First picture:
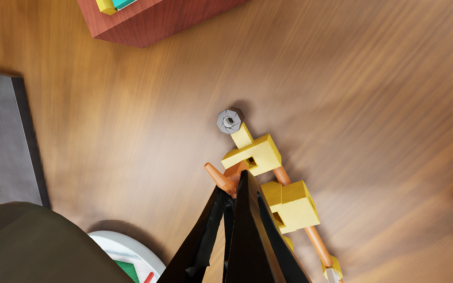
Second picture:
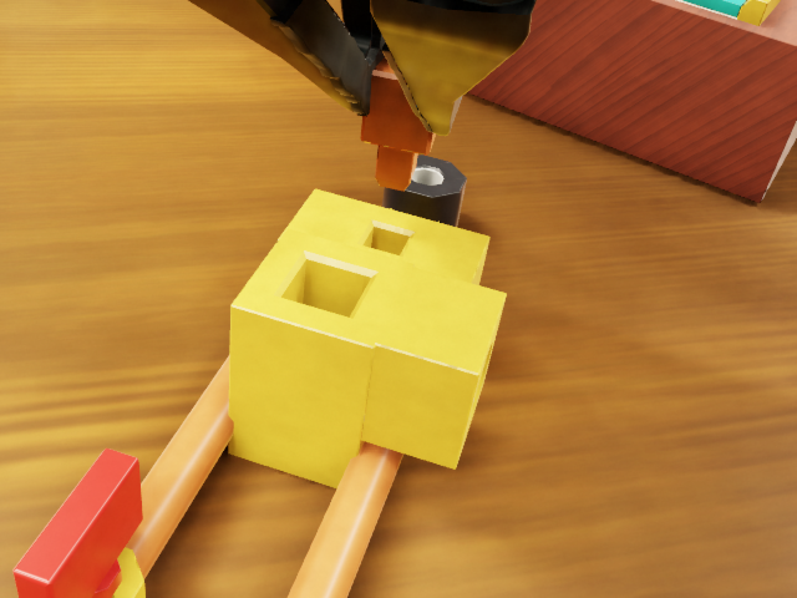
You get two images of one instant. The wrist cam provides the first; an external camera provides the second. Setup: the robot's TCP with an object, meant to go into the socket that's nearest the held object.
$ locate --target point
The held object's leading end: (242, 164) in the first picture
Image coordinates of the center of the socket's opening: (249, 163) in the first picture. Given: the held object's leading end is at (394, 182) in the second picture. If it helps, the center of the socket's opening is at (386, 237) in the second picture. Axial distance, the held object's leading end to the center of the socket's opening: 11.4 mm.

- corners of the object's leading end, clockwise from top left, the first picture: (236, 162), (243, 159), (248, 166), (241, 169)
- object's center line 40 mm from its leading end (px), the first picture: (231, 197)
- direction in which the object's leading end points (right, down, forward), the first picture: [0.24, -0.35, 0.90]
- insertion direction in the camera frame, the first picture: [0.27, -0.31, 0.91]
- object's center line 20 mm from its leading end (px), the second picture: (404, 104)
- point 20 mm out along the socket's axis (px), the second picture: (398, 161)
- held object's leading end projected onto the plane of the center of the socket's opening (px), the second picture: (387, 224)
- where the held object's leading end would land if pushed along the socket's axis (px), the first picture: (245, 158)
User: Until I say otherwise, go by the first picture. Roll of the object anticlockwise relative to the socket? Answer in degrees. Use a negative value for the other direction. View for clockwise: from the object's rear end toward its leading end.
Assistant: 5
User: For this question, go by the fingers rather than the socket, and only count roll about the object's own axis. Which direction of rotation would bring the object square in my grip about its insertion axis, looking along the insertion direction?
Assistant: Clockwise
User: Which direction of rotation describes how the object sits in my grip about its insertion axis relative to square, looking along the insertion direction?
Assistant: Counterclockwise
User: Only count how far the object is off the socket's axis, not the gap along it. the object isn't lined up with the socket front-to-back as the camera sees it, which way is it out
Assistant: forward, toward the camera
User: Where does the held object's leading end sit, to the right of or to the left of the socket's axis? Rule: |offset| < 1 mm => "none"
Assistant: left
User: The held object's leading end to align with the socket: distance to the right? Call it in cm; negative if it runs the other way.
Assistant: 0.5
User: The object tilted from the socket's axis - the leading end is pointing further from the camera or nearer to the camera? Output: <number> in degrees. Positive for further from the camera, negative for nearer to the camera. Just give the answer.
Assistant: -2
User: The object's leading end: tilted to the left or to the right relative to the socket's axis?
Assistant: left
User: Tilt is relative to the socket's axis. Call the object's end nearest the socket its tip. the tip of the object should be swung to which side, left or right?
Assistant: right
